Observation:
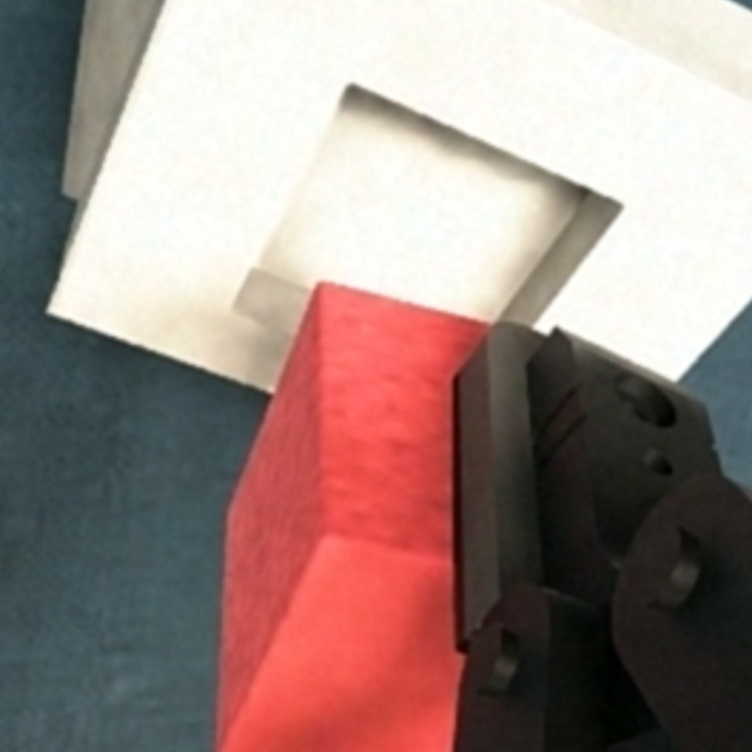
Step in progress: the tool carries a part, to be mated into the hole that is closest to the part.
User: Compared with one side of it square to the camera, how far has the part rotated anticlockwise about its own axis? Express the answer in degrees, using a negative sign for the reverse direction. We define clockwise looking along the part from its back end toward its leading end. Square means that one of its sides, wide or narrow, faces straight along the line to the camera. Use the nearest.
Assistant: -25.1
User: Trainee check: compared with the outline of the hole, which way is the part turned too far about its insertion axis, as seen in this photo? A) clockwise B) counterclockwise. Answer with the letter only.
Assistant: B
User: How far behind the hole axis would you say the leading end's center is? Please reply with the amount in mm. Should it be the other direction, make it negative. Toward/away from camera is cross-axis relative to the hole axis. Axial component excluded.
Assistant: -0.3
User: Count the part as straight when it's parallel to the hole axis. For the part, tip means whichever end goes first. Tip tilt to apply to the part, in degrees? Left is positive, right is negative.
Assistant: -3.6°
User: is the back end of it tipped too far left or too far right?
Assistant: right
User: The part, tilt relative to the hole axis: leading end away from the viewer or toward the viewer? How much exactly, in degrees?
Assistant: Away, 2.5°
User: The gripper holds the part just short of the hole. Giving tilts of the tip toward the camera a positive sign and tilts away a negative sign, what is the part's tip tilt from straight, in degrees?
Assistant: -2.5°
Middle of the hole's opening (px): (418, 260)
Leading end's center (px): (420, 439)
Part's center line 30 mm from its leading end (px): (441, 654)
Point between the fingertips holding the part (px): (465, 547)
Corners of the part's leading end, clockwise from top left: (317, 275), (636, 358), (502, 570), (226, 512)
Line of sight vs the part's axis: 43.1°
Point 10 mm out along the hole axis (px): (419, 311)
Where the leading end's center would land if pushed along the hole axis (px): (419, 258)
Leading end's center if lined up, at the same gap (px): (419, 441)
